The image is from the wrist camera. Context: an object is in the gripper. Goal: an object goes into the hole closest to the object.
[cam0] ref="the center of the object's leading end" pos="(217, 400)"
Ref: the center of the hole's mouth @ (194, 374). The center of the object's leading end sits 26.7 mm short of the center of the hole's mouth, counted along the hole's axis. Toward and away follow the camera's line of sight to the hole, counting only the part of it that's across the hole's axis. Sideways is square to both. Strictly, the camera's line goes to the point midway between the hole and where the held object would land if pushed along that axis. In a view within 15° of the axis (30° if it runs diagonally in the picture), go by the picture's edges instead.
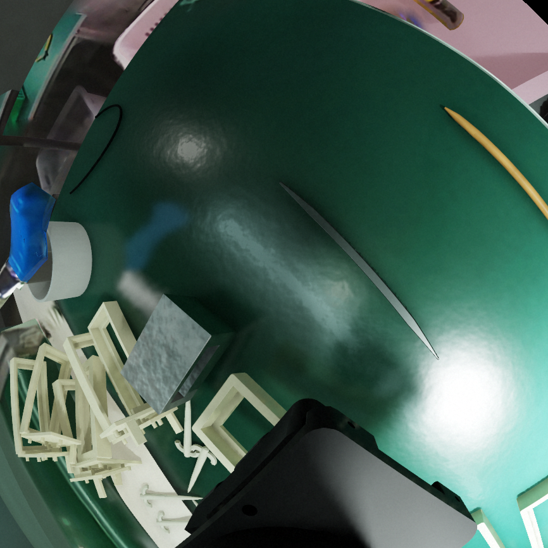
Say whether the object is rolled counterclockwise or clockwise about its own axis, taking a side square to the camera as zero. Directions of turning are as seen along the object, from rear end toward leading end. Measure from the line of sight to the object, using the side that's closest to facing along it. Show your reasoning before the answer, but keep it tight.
Across its leading end, its midline runs from (198, 425) to (238, 372)
Square to the camera, that would run from (188, 426) to (244, 374)
So it's rolled about 30° counterclockwise
Answer: counterclockwise
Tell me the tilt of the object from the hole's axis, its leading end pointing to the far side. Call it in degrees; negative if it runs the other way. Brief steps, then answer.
If it were straight, the object would be seen about 80° from end-on
It's seen about 70° from end-on
Its rear end leans 80 - 70 = 10° to the near side, so its leading end points to the far side
Answer: 10
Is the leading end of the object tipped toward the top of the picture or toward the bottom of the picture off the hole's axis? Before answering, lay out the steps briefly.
Leading end at (217, 400)
30 mm back along its center line: (247, 432)
If it were straight, that would be at (250, 430)
The difference has a component of 3.6 px toward the bottom of the picture
At about 1.53 px/mm, that's 3.6 / 1.53 = 2.4 mm
Its rear end leans asin(2.4 / 30) = 5° that way, so its leading end points toward the top of the picture
Answer: up
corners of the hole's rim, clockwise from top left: (207, 347), (219, 344), (183, 397), (170, 403)
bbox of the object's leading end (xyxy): [190, 371, 244, 428]
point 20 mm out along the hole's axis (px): (214, 393)
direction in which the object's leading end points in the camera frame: [-0.67, -0.58, 0.47]
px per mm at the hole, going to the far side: 0.4
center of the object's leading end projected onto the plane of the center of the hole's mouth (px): (189, 374)
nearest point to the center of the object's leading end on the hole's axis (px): (221, 399)
